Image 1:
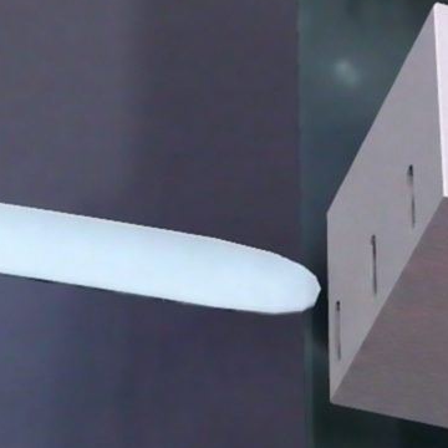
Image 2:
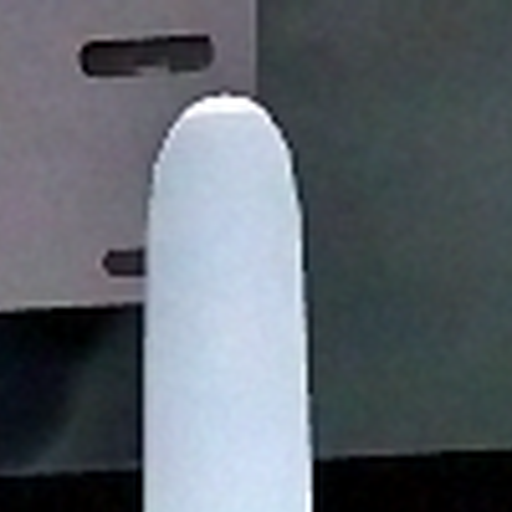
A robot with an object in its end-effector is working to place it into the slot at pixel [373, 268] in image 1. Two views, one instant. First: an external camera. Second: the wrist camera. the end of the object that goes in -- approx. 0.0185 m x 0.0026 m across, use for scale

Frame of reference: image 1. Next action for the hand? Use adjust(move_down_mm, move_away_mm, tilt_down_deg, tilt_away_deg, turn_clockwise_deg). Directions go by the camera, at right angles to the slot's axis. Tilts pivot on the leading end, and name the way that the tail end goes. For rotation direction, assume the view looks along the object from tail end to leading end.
adjust(-7.8, 7.3, -3, -3, 1)
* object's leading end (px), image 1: (319, 292)
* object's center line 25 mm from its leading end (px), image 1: (209, 273)
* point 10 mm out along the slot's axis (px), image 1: (331, 259)
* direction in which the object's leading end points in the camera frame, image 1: [0.96, 0.17, 0.22]
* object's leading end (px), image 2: (221, 106)
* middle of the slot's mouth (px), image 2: (147, 57)
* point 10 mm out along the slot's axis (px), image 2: (146, 98)
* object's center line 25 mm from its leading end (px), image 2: (223, 236)
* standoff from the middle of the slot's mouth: 13.0 mm
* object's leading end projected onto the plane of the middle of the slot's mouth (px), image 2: (220, 52)
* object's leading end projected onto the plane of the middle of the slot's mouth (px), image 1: (374, 304)

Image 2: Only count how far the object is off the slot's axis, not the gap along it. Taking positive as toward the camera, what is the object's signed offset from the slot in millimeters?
+0.8 mm

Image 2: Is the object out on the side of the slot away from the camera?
No

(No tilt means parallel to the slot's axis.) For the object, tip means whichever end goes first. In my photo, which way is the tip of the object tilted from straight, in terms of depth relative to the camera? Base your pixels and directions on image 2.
Toward the camera
